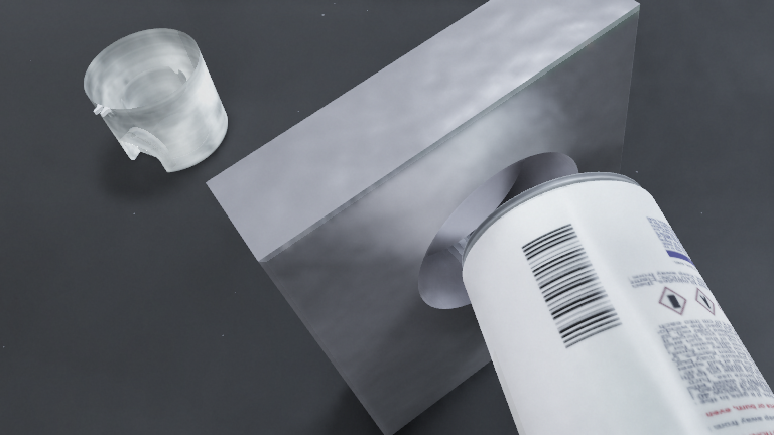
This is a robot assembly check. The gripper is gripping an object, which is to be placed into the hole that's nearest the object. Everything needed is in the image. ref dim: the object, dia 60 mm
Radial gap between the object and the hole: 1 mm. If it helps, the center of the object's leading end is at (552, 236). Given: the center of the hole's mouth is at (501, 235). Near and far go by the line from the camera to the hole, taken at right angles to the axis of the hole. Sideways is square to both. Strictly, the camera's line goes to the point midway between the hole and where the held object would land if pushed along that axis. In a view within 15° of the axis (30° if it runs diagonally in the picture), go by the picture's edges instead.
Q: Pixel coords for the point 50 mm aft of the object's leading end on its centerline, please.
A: (626, 388)

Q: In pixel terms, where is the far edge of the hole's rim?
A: (531, 262)

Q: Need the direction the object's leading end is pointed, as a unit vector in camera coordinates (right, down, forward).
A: [-0.24, -0.77, 0.59]

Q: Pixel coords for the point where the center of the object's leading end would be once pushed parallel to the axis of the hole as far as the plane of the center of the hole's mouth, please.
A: (531, 215)

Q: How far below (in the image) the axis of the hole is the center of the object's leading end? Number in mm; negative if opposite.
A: -11

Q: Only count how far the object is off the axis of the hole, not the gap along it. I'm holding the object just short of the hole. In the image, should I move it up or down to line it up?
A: down

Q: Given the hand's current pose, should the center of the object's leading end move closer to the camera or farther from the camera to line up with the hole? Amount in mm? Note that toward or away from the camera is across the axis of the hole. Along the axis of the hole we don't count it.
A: closer, 4 mm

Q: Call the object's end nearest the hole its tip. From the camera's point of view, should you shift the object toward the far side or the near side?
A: The near side

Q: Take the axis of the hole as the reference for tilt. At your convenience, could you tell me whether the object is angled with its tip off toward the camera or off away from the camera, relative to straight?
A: Away
